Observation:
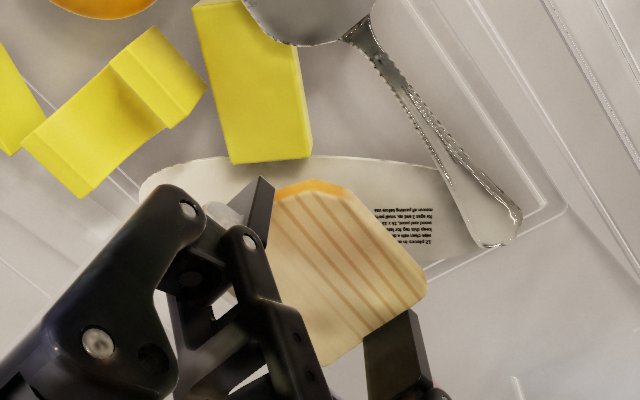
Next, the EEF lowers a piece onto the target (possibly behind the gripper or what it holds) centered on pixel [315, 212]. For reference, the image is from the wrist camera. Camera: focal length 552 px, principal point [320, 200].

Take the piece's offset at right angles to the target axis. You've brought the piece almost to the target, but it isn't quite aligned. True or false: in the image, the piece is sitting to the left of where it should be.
False
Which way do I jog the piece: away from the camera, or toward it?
away
